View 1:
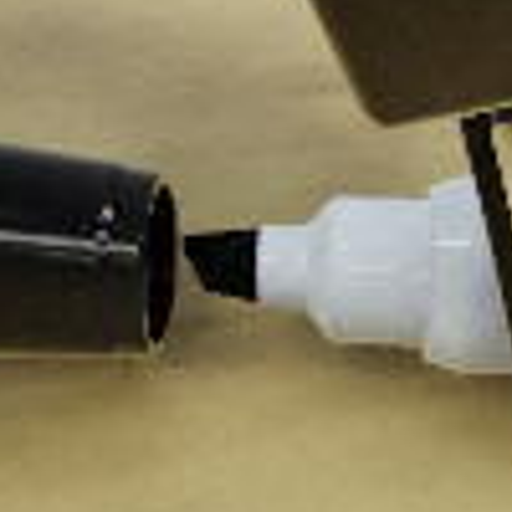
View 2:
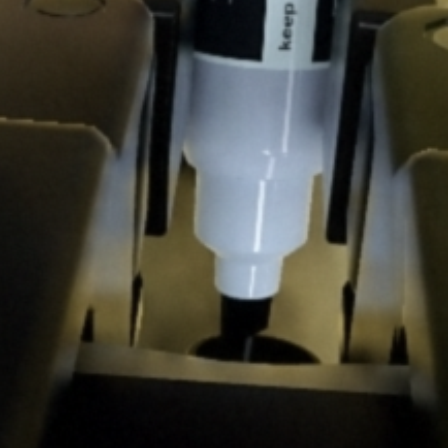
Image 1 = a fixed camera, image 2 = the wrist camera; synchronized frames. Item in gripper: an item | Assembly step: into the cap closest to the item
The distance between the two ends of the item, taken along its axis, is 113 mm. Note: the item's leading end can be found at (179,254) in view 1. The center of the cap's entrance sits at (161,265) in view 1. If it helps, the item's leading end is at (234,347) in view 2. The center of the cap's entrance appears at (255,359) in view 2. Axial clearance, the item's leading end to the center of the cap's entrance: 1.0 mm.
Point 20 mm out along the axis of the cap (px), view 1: (405,287)
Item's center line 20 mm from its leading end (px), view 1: (419,265)
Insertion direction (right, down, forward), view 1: [-0.99, -0.08, -0.09]
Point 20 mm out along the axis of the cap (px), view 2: (280,181)
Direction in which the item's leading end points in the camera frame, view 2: [-0.08, 0.98, 0.17]
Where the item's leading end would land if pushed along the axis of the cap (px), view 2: (233,355)
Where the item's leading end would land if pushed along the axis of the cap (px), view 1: (167,253)
